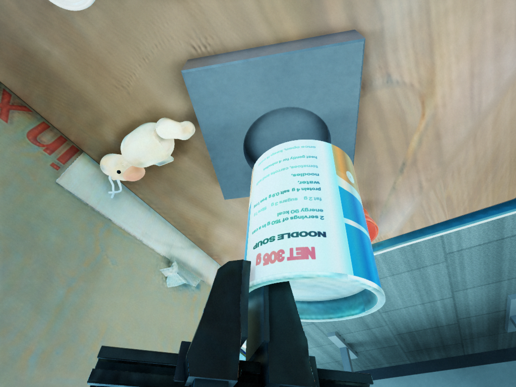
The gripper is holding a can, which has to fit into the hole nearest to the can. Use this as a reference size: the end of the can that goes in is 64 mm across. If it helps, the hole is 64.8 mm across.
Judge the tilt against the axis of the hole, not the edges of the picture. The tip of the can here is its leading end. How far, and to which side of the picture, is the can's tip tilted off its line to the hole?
5° to the right
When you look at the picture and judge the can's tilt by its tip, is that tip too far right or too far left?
The tip is too far right.
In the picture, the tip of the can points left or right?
right
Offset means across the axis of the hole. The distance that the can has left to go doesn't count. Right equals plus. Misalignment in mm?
6.5 mm
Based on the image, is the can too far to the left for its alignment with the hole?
No
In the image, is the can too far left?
No
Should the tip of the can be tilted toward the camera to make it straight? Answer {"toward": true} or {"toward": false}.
{"toward": false}
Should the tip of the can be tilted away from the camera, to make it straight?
Yes
